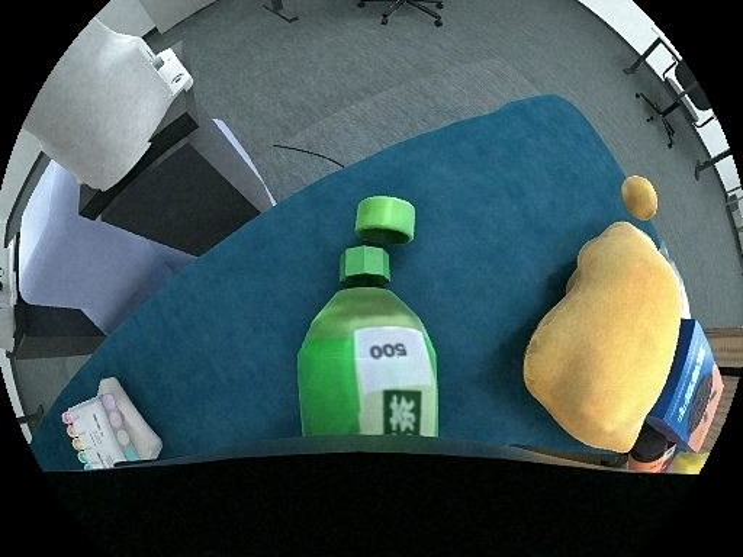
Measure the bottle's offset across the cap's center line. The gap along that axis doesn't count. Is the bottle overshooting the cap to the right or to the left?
left

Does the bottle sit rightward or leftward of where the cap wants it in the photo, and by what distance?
Leftward, 9 mm

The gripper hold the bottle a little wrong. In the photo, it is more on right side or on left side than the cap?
Left side

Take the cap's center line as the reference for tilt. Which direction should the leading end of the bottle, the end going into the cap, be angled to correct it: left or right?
right

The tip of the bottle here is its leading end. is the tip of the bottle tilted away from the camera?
yes
